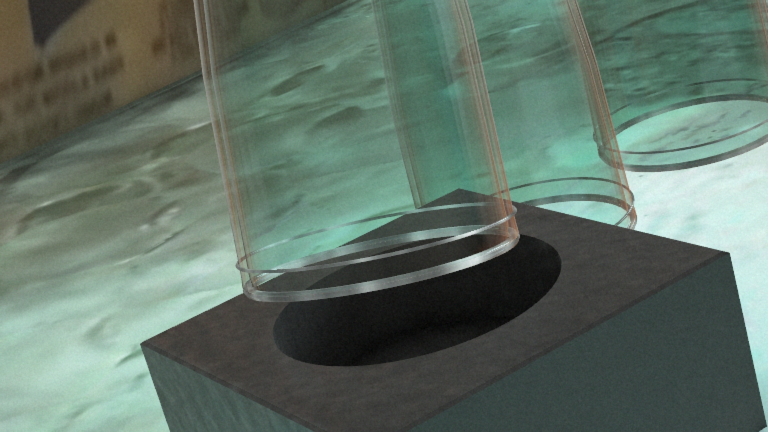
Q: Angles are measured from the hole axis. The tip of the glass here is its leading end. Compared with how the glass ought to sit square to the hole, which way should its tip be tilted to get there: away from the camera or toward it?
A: Away from the camera

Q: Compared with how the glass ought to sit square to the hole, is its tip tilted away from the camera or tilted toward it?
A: Toward it

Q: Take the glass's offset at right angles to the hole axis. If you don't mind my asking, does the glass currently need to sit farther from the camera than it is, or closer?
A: closer

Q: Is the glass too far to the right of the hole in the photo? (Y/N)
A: N

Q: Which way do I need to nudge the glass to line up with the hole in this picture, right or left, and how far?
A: Right, 6 mm

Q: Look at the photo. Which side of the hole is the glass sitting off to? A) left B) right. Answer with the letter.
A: A

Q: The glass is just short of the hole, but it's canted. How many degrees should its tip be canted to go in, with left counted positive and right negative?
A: -4°
